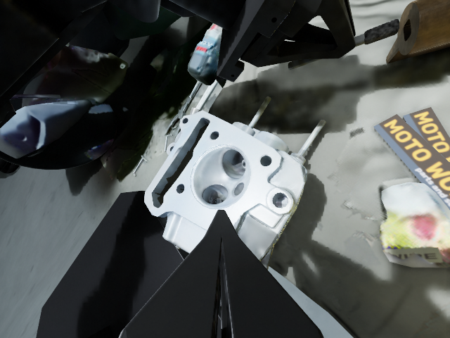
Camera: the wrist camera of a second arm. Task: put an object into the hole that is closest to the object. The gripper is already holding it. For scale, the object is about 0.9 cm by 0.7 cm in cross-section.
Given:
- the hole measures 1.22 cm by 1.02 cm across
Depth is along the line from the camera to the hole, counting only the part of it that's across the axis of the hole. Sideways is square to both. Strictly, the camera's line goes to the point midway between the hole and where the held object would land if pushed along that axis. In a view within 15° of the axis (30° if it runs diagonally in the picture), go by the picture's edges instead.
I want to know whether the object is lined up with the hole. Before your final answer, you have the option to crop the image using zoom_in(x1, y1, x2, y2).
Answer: zoom_in(350, 0, 450, 100)
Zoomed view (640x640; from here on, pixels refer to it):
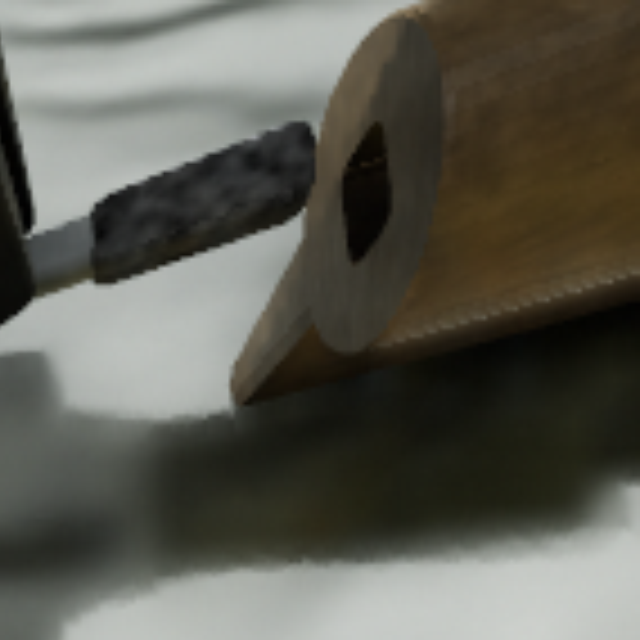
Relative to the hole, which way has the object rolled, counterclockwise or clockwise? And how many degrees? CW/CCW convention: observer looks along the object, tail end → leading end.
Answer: clockwise, 1.0°
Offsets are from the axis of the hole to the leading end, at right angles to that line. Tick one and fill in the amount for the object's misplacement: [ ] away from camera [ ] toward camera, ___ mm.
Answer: Toward camera, 2.2 mm
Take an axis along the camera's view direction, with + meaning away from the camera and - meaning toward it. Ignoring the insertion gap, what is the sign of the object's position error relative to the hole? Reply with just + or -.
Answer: -
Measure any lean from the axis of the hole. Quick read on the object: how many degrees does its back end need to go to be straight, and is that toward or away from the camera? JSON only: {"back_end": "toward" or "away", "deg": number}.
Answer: {"back_end": "toward", "deg": 11.1}
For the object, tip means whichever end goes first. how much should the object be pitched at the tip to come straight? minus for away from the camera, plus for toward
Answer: -11.1°
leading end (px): [312, 164]
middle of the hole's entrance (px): [365, 194]
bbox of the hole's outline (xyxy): [341, 121, 391, 264]
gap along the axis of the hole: 5.7 mm
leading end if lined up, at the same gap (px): [299, 216]
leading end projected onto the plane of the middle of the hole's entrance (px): [380, 140]
